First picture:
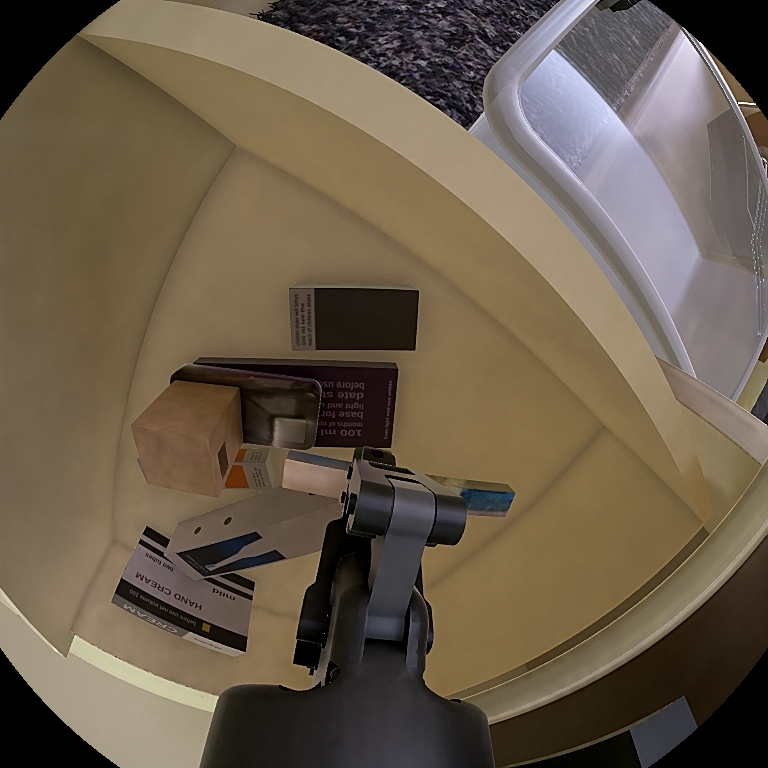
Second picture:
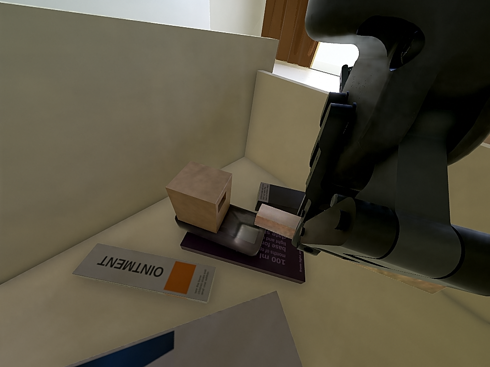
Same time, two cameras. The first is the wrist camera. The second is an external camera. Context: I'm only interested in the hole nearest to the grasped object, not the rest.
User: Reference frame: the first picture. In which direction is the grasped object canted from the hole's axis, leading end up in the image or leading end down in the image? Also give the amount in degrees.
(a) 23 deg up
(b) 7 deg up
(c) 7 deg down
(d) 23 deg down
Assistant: b
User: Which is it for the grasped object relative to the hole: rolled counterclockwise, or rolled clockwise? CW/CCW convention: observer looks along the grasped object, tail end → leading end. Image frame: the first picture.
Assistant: Clockwise
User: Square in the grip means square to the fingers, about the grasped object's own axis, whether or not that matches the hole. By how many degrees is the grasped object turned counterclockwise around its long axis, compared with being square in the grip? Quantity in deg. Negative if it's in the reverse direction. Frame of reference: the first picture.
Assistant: -10
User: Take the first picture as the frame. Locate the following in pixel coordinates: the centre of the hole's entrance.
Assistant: (223,460)
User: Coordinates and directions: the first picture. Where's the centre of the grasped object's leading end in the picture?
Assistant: (285,468)
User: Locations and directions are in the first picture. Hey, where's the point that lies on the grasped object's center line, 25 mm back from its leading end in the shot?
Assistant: (330,477)
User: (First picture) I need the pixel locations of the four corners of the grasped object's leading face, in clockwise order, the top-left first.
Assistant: (289,448), (285,477), (281,487), (285,458)
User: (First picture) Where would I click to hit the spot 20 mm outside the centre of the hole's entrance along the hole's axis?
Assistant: (257,465)
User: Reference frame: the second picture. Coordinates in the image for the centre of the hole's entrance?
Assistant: (222,202)
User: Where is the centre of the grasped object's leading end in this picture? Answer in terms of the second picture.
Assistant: (258,213)
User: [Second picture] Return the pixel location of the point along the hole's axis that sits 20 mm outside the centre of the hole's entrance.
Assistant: (242,208)
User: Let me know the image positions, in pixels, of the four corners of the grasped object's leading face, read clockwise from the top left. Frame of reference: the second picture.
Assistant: (262,203), (259,212), (253,224), (256,215)
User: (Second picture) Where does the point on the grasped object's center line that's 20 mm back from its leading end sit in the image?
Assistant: (279,221)
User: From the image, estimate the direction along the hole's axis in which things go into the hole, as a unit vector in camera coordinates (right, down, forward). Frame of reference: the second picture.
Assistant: [-0.95, -0.30, 0.12]
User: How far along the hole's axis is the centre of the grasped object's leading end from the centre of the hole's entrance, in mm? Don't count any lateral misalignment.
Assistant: 35.6 mm
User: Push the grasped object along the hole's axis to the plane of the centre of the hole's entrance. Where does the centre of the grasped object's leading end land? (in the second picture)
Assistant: (222,201)
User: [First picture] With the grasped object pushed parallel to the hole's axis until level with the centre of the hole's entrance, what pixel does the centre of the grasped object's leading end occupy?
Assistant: (223,460)
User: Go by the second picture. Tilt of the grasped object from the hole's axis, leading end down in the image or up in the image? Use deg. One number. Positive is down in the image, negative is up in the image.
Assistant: -2
